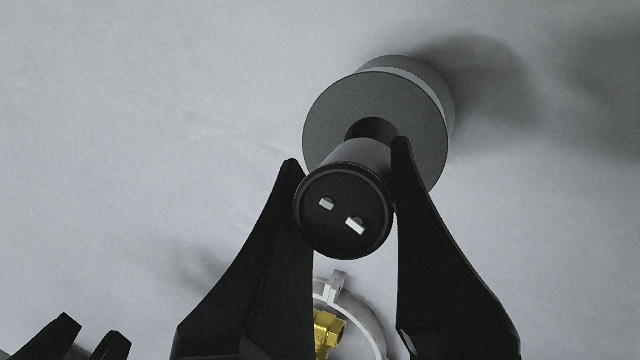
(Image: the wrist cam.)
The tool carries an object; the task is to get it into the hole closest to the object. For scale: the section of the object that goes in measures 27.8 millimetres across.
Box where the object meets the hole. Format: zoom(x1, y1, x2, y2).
zoom(290, 80, 470, 260)
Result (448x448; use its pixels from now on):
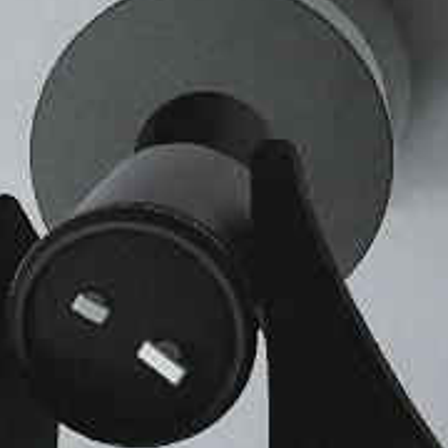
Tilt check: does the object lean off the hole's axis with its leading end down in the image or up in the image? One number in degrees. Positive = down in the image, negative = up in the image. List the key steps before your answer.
Leading end at (183, 235)
30 mm back along its center line: (148, 296)
If it were straight, that would be at (150, 296)
The difference has a component of 0.4 px down in the image
At about 7.78 px/mm, that's 0.4 / 7.78 = 0.1 mm
Its back end leans asin(0.1 / 30) = 0° that way
So: 0
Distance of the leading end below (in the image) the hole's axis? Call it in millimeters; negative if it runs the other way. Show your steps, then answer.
Leading end at (183, 235), hole at (205, 164)
Gap along the axis ≈ 63.4 mm
Pushed straight in, it lands at (227, 153)
Its miss has a component of 11.7 px up in the image
Scale that way ≈ 5.04 px/mm
Offset = 11.7 / 5.04 = 2.3 mm
So: -2.3
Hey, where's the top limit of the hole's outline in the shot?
(207, 91)
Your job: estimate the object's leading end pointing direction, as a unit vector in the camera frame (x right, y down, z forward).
[0.23, -0.26, 0.94]
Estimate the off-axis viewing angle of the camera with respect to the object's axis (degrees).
17 deg
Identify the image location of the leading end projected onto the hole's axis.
(154, 248)
